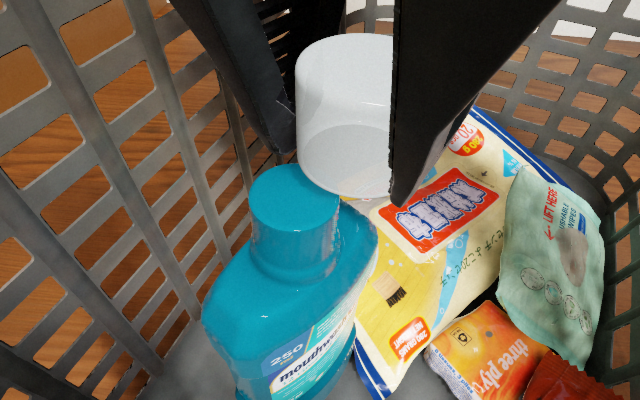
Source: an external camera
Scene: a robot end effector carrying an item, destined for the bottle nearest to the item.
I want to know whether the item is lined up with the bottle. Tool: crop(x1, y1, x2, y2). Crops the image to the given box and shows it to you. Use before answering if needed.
crop(190, 0, 510, 320)
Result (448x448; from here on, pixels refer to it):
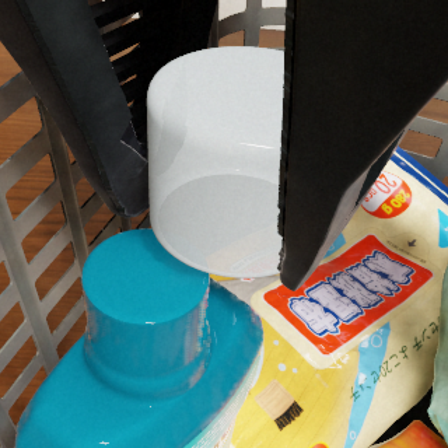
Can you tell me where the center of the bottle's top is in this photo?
(146, 269)
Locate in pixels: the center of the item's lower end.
(235, 219)
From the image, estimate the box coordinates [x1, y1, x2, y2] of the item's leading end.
[149, 169, 322, 280]
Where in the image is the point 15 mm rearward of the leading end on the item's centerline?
(244, 151)
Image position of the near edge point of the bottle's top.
(139, 321)
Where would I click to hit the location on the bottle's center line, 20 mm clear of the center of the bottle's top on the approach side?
(143, 193)
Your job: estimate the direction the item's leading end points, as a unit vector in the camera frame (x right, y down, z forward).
[-0.03, 0.70, 0.71]
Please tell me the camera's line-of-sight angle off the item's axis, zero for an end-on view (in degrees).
51
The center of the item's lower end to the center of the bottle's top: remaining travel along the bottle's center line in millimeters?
10.6 mm
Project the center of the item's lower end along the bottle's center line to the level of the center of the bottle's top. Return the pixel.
(230, 256)
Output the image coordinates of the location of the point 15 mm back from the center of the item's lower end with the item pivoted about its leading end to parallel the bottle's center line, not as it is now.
(244, 155)
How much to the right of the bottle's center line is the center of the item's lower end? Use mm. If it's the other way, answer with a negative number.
+17.0
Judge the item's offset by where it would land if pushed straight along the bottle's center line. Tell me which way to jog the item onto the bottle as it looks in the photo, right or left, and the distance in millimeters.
Left, 17.0 millimeters
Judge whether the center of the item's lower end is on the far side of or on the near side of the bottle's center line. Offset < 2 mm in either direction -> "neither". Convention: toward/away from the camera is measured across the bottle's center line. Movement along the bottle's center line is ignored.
far side
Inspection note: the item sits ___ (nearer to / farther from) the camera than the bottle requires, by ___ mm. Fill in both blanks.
Farther from, 4.9 mm
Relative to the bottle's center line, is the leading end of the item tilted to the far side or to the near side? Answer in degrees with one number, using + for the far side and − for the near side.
-4
